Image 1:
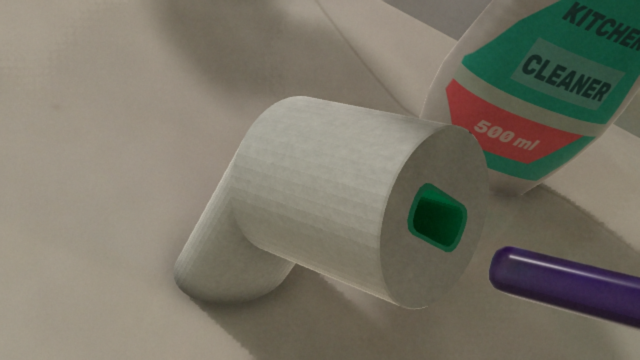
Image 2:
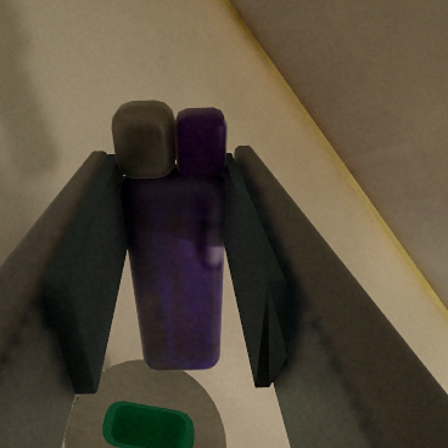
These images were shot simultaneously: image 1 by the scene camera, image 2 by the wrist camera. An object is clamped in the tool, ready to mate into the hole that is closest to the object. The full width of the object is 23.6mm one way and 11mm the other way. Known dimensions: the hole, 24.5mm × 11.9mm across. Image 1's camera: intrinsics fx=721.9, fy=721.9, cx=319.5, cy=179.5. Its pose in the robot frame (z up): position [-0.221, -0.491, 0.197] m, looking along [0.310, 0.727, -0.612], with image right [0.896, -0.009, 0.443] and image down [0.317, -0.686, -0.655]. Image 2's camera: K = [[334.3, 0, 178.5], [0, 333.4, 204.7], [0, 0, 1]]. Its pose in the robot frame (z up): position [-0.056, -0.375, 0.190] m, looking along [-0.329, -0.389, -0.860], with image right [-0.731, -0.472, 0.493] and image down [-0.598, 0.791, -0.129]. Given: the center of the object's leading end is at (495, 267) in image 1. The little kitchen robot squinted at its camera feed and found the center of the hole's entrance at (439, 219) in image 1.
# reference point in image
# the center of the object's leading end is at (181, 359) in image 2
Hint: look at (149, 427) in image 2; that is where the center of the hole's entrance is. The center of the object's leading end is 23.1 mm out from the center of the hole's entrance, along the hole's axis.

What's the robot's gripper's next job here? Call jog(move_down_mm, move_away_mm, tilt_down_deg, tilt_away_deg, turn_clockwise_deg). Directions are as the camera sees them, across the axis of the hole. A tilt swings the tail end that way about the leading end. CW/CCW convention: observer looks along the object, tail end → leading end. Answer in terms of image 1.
jog(-7.6, 6.1, 4, -15, 3)
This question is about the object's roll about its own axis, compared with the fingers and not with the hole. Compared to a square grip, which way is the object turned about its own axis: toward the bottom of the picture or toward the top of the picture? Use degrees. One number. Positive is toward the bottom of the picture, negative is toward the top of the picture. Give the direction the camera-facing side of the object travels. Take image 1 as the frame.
-0.2
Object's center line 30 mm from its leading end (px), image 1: (625, 301)
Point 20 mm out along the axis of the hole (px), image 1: (504, 238)
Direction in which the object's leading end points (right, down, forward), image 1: [-0.87, -0.20, 0.44]
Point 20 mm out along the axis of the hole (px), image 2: (161, 387)
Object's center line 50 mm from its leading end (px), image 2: (175, 229)
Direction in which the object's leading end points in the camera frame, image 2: [0.04, 0.86, 0.51]
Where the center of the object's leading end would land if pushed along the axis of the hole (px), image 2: (167, 405)
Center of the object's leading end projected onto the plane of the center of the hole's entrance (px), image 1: (418, 242)
